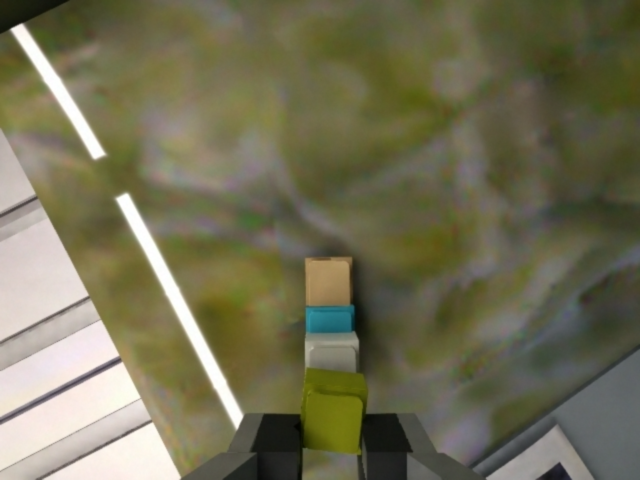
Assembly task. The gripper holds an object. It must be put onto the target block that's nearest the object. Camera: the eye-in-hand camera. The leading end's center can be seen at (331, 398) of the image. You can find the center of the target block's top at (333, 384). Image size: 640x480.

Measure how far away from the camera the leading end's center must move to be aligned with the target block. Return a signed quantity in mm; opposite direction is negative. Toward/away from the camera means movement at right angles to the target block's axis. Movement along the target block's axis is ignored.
-2.3

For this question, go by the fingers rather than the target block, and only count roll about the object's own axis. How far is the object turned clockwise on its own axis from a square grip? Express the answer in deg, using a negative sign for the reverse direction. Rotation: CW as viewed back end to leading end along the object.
7

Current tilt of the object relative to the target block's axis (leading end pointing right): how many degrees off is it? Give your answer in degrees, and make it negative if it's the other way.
1

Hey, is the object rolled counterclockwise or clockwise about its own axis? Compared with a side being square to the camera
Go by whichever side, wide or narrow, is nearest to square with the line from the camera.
clockwise

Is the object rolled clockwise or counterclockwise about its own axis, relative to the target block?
clockwise

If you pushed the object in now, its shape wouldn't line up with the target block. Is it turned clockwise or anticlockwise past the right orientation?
It's turned clockwise past it.
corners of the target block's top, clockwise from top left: (308, 347), (356, 346), (357, 422), (309, 423)
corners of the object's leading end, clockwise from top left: (306, 366), (363, 373), (356, 431), (299, 424)
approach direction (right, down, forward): [-0.01, 0.01, 1.00]
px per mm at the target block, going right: 3.5
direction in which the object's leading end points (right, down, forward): [0.01, 0.01, 1.00]
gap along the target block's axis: 3.1 mm
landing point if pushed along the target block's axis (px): (330, 393)
